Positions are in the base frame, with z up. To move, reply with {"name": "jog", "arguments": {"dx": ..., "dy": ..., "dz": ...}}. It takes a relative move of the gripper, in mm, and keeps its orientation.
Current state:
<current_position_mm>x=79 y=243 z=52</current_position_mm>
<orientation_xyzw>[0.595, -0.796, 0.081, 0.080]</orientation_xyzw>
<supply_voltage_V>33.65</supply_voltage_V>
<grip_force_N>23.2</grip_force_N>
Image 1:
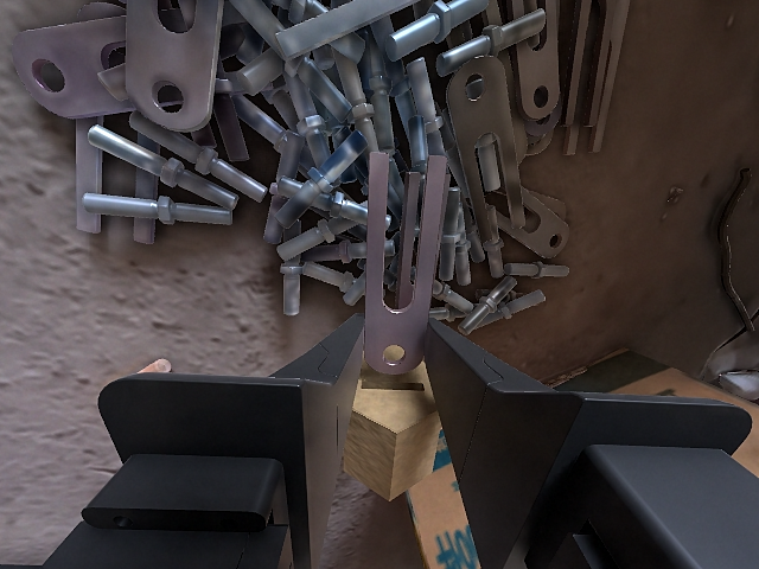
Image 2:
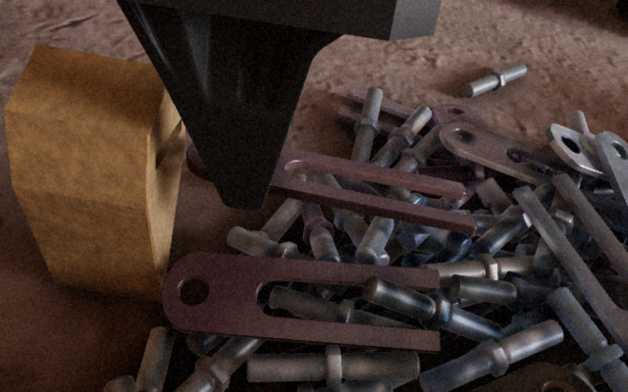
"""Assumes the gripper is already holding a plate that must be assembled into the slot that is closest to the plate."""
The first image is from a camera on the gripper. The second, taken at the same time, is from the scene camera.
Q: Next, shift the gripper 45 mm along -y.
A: {"name": "jog", "arguments": {"dx": 0, "dy": -45, "dz": 0}}
